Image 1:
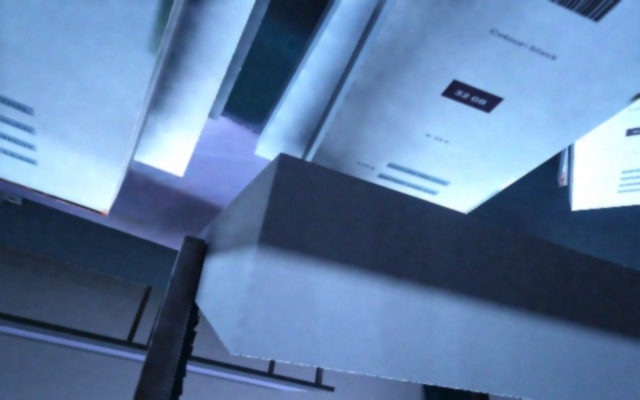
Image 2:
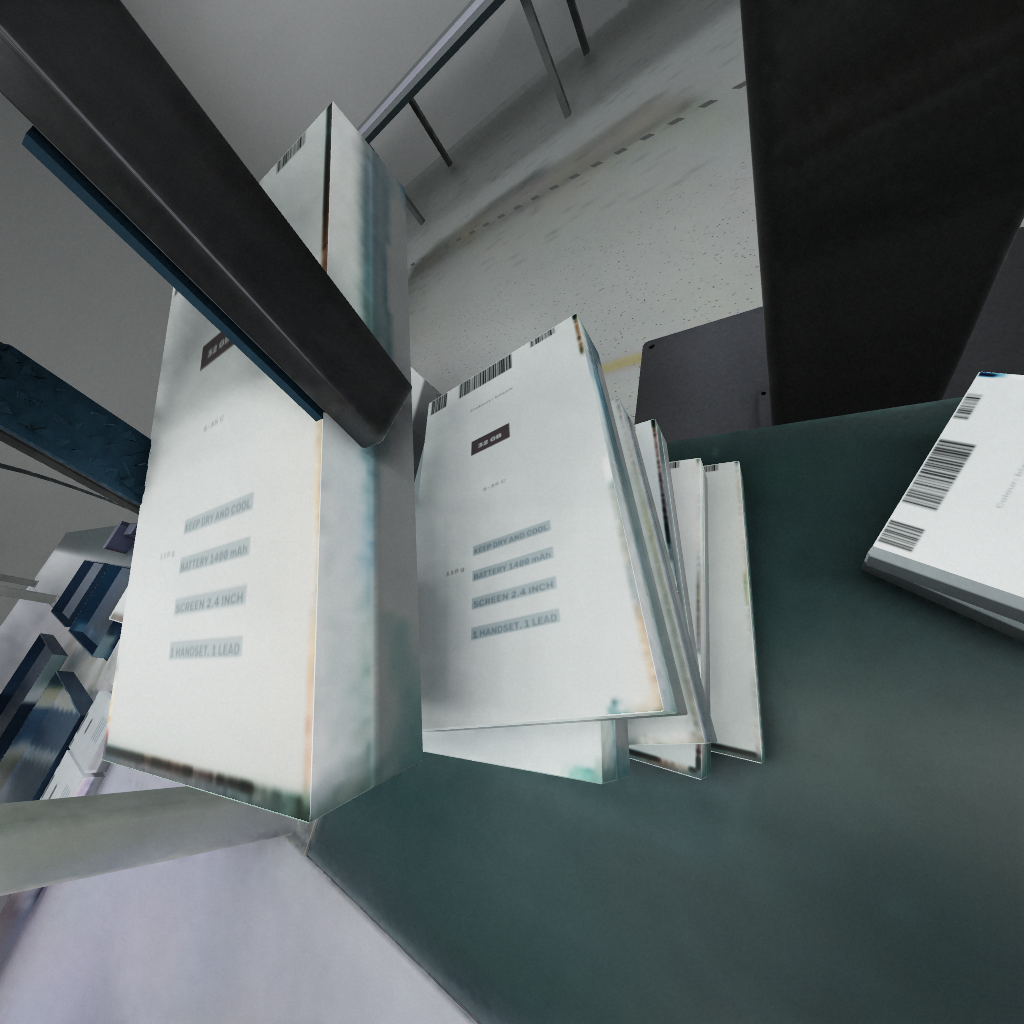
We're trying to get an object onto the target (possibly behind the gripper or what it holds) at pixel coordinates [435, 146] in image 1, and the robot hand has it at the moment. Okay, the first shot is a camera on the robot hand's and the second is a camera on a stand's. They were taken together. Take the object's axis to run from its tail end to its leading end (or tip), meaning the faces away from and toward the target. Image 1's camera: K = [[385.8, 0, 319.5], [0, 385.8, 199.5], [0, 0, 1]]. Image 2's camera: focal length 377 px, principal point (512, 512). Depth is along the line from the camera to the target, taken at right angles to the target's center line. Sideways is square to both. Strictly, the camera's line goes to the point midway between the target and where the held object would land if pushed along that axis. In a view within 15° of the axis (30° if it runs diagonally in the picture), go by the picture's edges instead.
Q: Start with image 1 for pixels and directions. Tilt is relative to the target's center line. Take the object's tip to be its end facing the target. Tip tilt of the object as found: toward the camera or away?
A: As found, the tip is tilted 15.5° toward the camera.
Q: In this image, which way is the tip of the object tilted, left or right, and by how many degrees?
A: Right, 6.2 degrees
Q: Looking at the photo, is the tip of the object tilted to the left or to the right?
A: To the right.
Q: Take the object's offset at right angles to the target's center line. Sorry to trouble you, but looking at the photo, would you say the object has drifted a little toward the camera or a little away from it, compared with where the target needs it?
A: toward
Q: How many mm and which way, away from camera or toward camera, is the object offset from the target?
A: 8.8 mm toward the camera.
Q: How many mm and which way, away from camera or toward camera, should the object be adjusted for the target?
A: 8.8 mm away from the camera.
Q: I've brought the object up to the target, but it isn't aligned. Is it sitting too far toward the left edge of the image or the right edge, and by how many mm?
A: The left edge, 32.3 mm
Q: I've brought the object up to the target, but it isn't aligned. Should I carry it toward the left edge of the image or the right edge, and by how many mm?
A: The right edge, 32.3 mm
